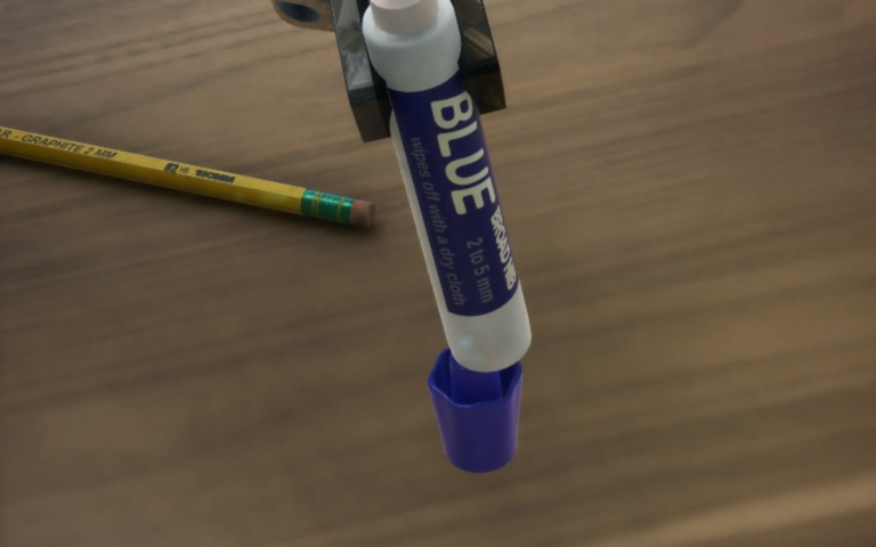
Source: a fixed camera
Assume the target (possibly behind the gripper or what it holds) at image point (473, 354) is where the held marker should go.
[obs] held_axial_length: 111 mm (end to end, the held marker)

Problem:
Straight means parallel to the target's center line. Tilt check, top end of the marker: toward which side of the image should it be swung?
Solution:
Right
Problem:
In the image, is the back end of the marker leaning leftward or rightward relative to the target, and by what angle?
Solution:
Leftward, 7.1°
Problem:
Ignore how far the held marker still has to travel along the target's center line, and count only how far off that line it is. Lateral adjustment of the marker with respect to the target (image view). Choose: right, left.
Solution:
Left
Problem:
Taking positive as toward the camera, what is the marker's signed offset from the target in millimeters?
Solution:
-1 mm
